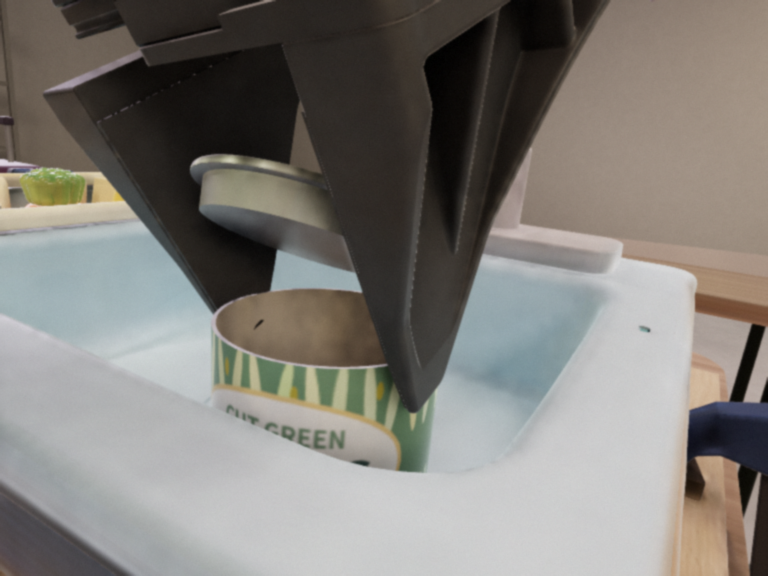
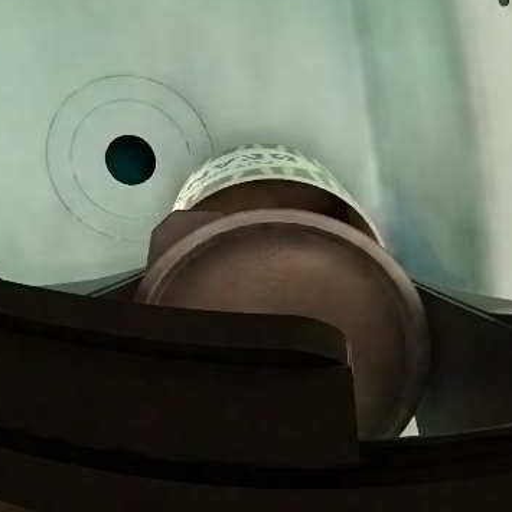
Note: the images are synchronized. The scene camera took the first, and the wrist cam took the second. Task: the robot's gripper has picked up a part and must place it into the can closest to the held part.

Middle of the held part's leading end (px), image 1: (314,247)
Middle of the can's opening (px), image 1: (330,320)
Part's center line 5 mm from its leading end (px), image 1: (320,228)
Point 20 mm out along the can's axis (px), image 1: (335,248)
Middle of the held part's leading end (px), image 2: (276,350)
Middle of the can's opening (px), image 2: (271,287)
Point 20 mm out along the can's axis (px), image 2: (277,320)
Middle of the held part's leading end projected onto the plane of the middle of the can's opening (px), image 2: (270,313)
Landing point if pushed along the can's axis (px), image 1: (310,326)

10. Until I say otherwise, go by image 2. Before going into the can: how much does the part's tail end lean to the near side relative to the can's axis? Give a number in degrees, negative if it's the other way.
25

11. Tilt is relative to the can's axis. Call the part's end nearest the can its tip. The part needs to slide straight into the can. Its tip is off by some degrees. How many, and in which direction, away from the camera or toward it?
25 degrees, away from the camera.

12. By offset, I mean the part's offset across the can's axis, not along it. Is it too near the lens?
No

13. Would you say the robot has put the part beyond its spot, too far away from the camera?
Yes

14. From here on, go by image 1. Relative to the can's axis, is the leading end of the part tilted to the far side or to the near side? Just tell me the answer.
Near side
